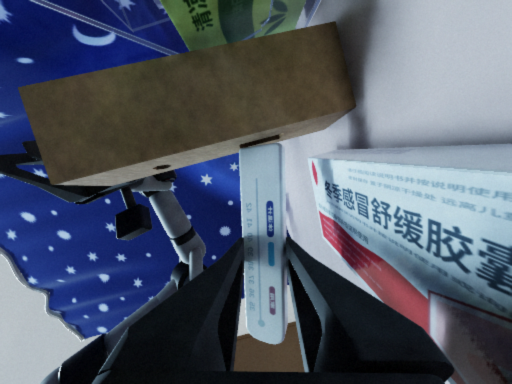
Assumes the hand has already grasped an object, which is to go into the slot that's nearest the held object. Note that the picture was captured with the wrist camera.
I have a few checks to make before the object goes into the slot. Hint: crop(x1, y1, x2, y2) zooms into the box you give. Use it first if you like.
crop(140, 120, 350, 330)
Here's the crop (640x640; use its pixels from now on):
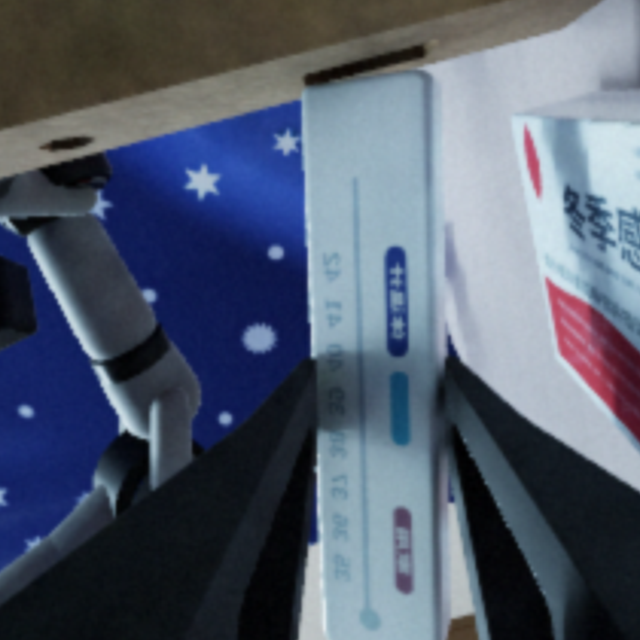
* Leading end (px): (371, 77)
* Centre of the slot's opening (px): (369, 65)
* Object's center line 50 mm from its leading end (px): (378, 305)
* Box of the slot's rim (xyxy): [303, 40, 436, 86]
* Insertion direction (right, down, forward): [-0.27, -0.96, -0.04]
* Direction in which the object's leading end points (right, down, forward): [-0.04, -0.99, -0.11]
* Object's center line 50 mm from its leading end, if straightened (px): (433, 300)
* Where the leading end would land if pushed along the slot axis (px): (367, 61)
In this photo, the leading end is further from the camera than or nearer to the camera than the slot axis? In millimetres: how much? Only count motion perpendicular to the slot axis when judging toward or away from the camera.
Unclear from this view: somewhere between 7 mm nearer and 5 mm further. A closer look or another angle would help.
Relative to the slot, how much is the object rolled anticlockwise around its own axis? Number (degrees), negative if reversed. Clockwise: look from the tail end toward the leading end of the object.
28
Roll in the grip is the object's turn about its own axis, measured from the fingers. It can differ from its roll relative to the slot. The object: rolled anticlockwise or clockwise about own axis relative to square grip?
Anticlockwise
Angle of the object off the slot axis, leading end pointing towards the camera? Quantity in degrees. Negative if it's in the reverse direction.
2
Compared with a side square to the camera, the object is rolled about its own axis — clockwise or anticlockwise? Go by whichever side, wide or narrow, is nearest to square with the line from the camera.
Anticlockwise
